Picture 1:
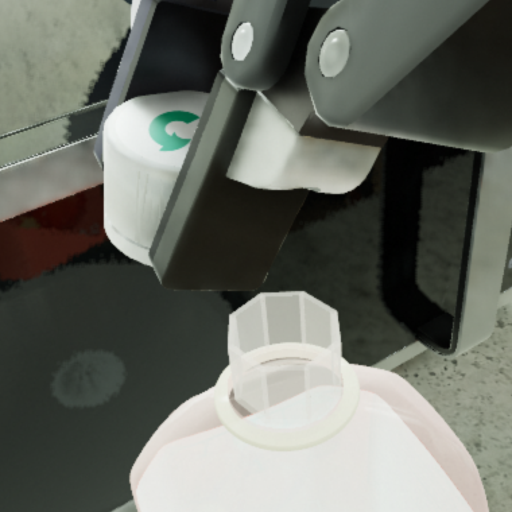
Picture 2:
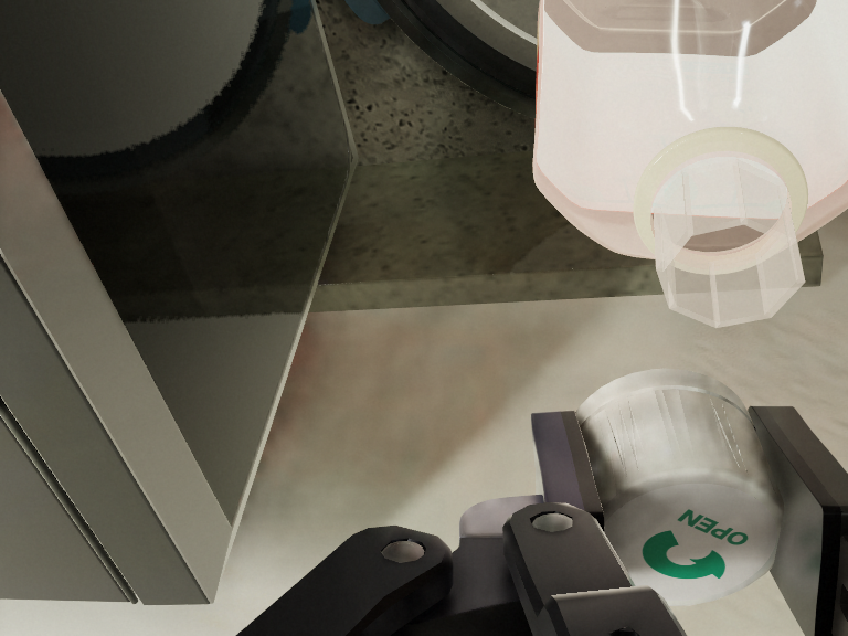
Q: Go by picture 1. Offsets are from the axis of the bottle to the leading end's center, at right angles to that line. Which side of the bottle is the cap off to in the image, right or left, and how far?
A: Left, 17.8 mm
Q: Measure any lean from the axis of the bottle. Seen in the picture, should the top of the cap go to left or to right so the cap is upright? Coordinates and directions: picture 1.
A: left
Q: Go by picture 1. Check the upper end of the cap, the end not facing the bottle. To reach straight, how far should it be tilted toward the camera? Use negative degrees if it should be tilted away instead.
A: -4°
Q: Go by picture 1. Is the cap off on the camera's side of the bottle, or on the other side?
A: the other side
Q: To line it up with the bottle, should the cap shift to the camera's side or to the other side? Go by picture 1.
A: the camera's side
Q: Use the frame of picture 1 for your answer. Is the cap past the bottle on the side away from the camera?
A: Yes
